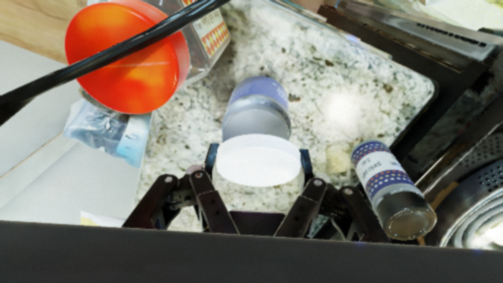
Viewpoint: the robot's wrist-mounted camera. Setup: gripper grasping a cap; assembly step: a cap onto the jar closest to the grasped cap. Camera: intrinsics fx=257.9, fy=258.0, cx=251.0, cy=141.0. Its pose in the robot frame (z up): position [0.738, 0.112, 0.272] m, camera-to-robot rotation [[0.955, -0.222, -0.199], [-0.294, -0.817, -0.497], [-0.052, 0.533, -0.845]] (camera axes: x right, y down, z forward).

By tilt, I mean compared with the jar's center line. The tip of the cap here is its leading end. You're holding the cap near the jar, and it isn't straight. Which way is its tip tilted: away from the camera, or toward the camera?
toward
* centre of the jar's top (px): (255, 139)
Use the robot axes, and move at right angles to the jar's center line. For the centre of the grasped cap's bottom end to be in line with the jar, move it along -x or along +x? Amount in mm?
3.2 mm -x
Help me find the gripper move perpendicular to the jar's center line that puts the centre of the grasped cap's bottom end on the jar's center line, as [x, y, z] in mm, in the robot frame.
[-3.2, 1.5, 0.0]
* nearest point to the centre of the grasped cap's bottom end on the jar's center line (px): (253, 156)
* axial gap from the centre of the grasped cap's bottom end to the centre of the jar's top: 25.1 mm
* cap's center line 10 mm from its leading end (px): (257, 168)
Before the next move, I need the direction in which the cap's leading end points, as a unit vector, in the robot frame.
[0.14, 0.40, -0.91]
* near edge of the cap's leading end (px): (260, 133)
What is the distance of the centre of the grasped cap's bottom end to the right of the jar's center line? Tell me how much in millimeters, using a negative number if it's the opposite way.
3.5
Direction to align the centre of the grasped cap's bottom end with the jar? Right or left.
left
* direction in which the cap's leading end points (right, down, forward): [0.06, -0.84, 0.54]
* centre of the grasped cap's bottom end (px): (258, 157)
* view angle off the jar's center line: 32°
